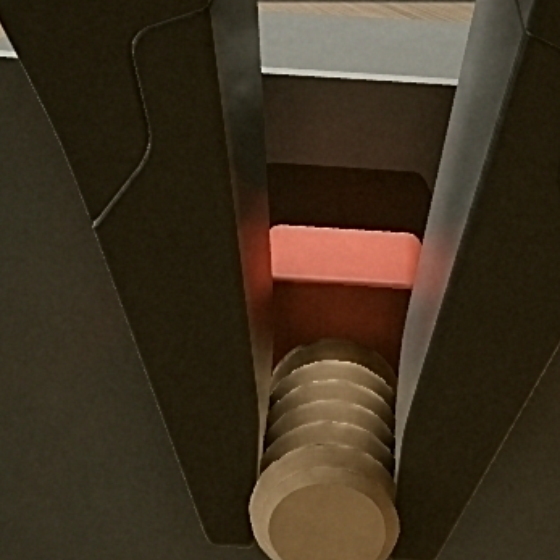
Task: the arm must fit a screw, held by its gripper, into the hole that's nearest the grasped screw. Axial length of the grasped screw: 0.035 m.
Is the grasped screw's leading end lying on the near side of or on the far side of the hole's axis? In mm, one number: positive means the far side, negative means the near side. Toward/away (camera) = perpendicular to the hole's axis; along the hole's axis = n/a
2

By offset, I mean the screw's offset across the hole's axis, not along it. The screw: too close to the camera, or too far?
Too far

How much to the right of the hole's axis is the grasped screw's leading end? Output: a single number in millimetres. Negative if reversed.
1

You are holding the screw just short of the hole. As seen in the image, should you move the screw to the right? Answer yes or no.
No

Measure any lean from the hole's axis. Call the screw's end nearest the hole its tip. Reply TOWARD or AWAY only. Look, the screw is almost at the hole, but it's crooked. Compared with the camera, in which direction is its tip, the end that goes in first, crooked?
TOWARD

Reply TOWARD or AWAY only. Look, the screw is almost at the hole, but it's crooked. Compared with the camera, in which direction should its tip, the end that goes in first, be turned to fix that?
AWAY

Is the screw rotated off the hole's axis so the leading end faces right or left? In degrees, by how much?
left, 1.2°

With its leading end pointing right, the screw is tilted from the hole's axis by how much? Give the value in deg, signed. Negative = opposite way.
-1.2
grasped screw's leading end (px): (337, 336)
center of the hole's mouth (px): (333, 297)
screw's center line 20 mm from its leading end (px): (329, 439)
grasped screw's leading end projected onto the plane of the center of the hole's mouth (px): (338, 321)
